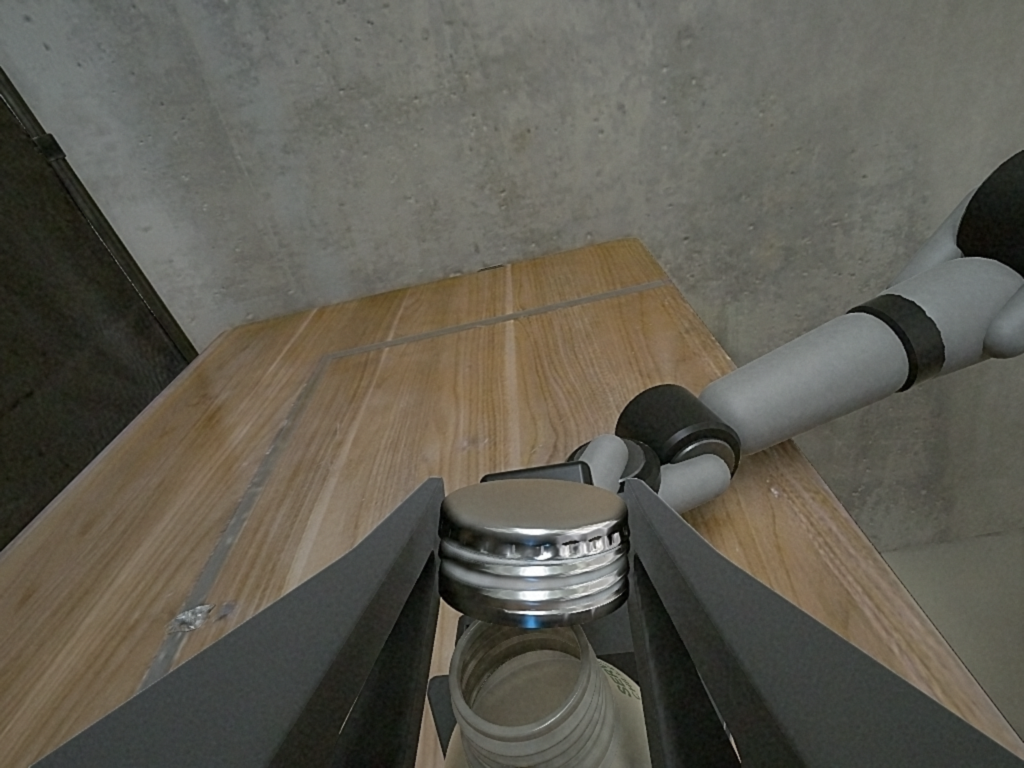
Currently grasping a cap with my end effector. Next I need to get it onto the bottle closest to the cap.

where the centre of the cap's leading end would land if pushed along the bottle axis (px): (556, 657)
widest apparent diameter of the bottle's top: 150 px
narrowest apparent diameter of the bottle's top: 130 px
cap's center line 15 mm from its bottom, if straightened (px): (517, 528)
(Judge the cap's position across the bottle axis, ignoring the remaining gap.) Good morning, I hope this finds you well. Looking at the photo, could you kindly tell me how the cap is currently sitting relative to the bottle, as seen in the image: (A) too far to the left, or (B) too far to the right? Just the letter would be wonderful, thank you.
B
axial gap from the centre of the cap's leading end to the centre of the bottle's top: 25.8 mm
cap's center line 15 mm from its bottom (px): (533, 508)
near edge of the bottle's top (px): (539, 730)
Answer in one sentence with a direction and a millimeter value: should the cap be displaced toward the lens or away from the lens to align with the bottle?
It should be displaced 3.0 mm away from the lens.
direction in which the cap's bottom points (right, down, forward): [0.00, 1.00, 0.06]
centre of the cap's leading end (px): (533, 581)
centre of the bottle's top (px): (517, 659)
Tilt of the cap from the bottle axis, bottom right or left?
left
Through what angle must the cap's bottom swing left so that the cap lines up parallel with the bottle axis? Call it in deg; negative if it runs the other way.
-18
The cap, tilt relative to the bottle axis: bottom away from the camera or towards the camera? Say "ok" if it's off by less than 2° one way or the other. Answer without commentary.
towards
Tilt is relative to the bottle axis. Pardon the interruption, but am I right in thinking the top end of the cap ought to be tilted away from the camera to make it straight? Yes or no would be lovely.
No
